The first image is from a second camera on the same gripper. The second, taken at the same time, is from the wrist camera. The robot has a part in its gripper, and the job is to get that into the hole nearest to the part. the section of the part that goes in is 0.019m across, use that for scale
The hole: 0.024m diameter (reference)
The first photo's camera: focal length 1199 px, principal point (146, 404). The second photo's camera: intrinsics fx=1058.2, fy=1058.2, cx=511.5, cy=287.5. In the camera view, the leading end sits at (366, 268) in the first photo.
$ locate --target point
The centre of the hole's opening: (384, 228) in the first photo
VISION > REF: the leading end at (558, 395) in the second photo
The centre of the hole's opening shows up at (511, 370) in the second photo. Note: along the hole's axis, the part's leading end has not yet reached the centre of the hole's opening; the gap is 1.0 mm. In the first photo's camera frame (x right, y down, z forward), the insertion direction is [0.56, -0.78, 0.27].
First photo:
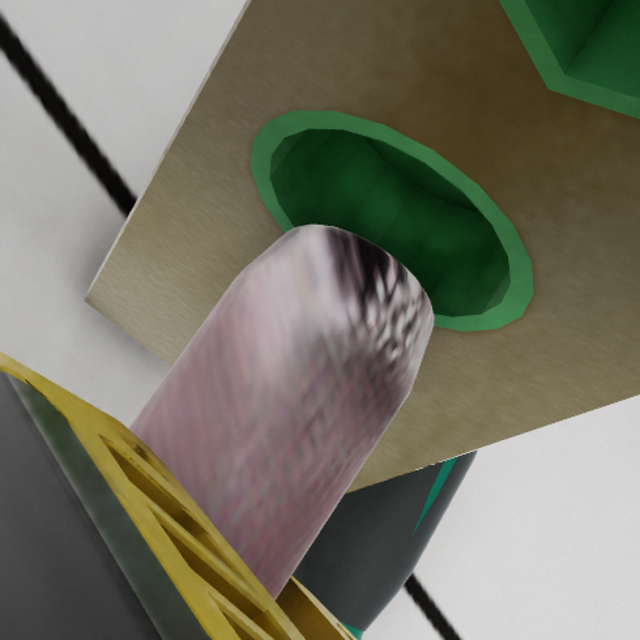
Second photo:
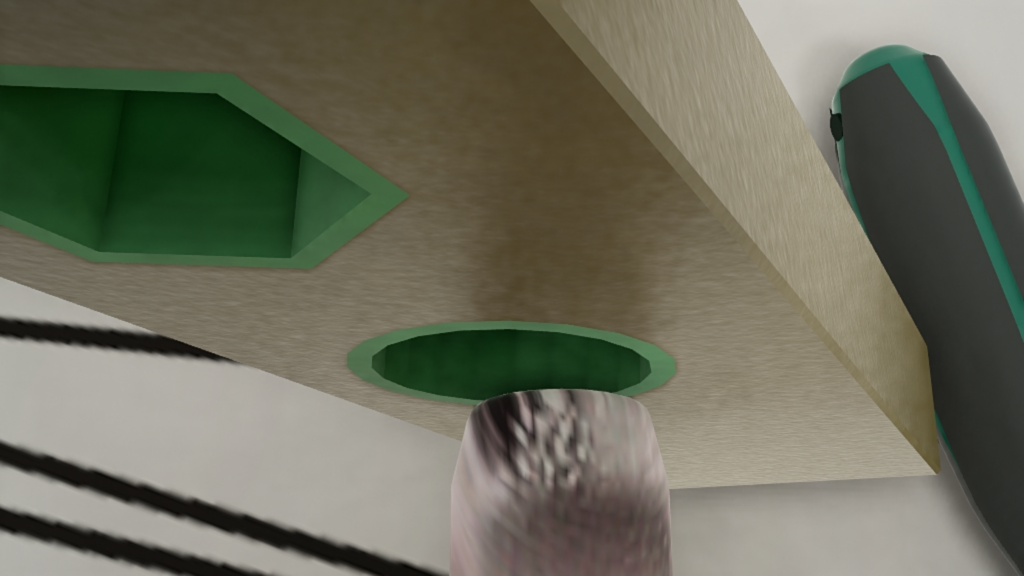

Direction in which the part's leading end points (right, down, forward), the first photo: [0.56, -0.79, 0.25]
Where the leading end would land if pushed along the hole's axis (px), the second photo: (558, 384)
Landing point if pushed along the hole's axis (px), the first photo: (372, 260)
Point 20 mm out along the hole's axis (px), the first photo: (264, 402)
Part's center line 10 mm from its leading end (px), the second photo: (560, 507)
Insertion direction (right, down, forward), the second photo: [0.02, -0.94, 0.33]
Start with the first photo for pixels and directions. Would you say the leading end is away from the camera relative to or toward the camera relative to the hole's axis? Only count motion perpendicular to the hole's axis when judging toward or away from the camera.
Away
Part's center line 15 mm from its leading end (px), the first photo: (281, 394)
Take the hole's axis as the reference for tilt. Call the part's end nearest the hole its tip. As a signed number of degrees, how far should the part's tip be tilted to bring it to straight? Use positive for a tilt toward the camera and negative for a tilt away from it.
-2°
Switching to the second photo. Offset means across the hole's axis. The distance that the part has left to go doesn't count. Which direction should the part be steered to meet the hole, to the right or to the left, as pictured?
It should be steered to the left.
